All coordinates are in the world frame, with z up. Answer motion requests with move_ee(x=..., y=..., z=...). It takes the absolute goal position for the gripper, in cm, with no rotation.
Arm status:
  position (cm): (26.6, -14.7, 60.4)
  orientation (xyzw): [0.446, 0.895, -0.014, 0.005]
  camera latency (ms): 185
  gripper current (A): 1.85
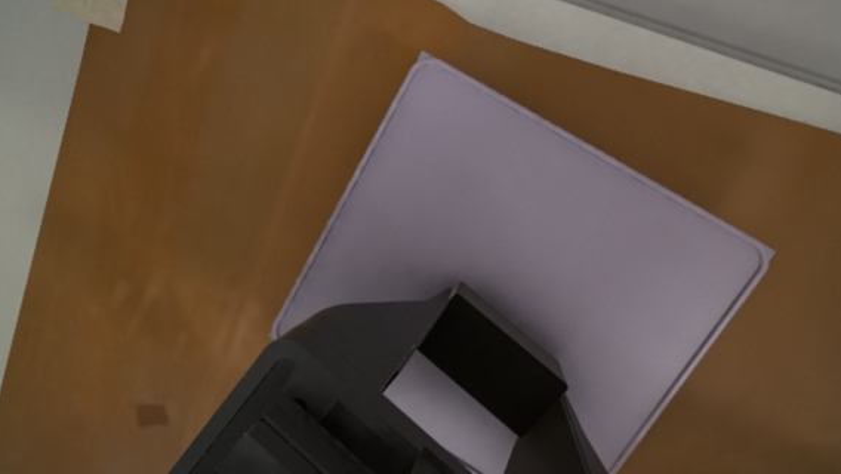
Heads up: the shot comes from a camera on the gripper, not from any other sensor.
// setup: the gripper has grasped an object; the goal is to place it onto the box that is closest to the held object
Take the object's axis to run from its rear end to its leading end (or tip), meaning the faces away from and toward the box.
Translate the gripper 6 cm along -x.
move_ee(x=20.6, y=-14.7, z=60.4)
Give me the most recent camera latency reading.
185 ms
